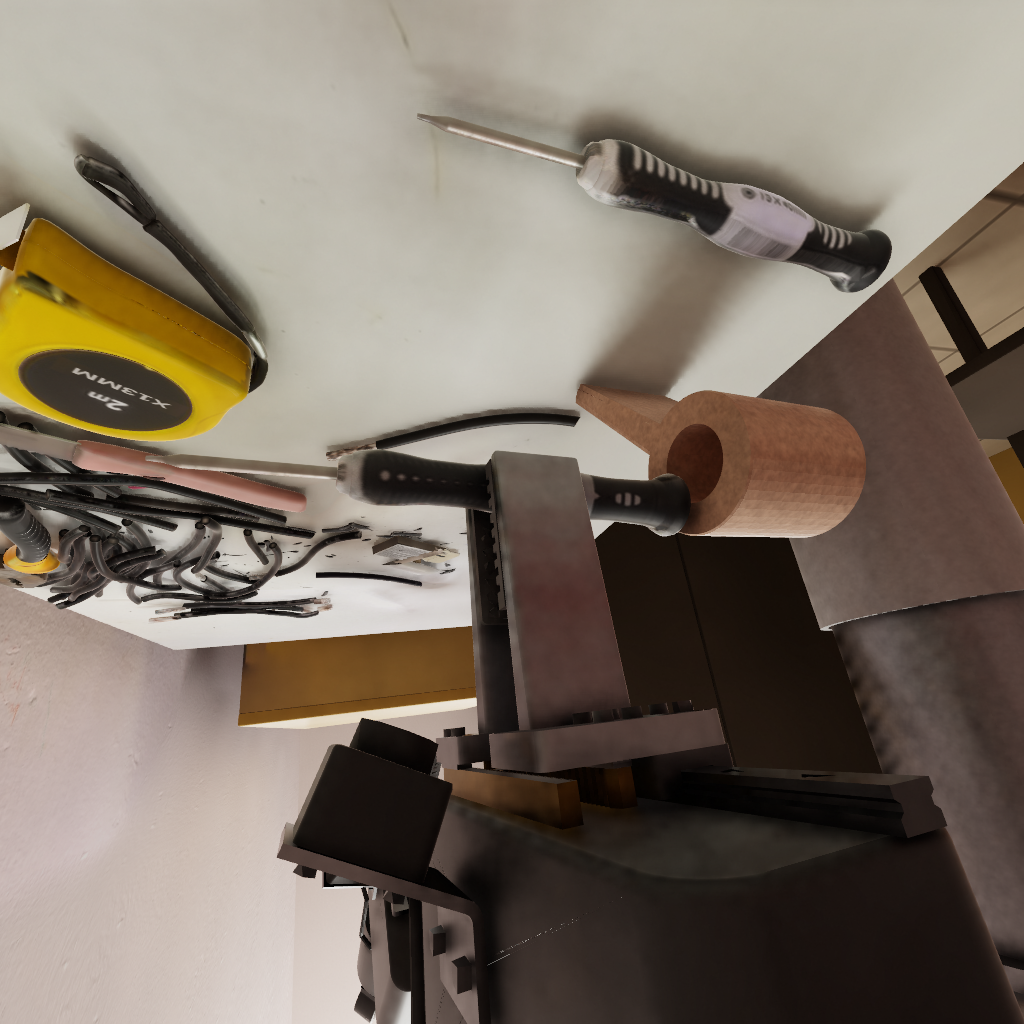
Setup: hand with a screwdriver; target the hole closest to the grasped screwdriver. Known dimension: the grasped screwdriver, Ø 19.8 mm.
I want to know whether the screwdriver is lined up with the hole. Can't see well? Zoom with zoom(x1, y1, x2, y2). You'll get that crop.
zoom(550, 410, 780, 640)
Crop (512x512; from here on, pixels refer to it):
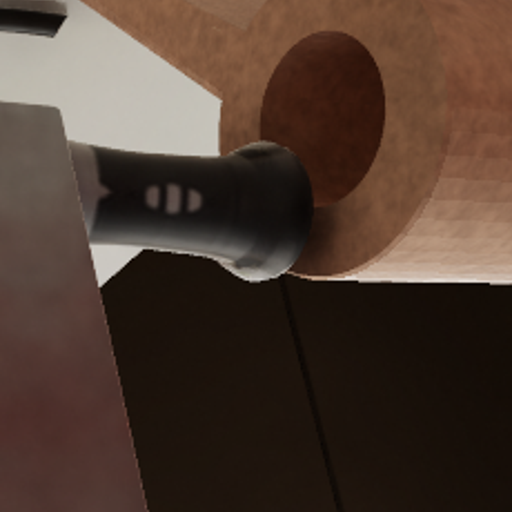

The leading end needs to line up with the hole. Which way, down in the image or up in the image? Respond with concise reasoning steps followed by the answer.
Leading end at [273, 212], hole at [317, 119]
Gap along the axis ≈ 0.8 mm
Pushed straight in, it lands at [277, 212]
Its miss has a component of 95.9 px down in the image
Scale that way ≈ 7.18 px/mm
Offset = 95.9 / 7.18 = 13.4 mm
Answer: Up

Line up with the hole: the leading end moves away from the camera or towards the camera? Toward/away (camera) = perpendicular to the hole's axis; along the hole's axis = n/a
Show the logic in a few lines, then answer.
Leading end at [273, 212], hole at [317, 119]
Gap along the axis ≈ 0.8 mm
Pushed straight in, it lands at [277, 212]
Its miss has a component of 31.6 px away from the camera
Scale that way ≈ 4.95 px/mm
Offset = 31.6 / 4.95 = 6.4 mm
Answer: Towards

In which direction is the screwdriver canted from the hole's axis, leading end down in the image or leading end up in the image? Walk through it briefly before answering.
Leading end at [273, 212]
20 mm back along its center line: [154, 201]
If it were straight, that would be at [154, 207]
The difference has a component of 6.0 px up in the image
At about 7.36 px/mm, that's 6.0 / 7.36 = 0.8 mm
Its back end leans asin(0.8 / 20) = 2° that way, so its leading end points down in the image
Answer: Down

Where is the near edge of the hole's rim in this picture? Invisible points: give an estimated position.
[385, 119]

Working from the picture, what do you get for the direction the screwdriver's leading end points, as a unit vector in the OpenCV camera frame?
[0.93, 0.07, 0.37]

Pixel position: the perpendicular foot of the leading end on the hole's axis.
[313, 118]
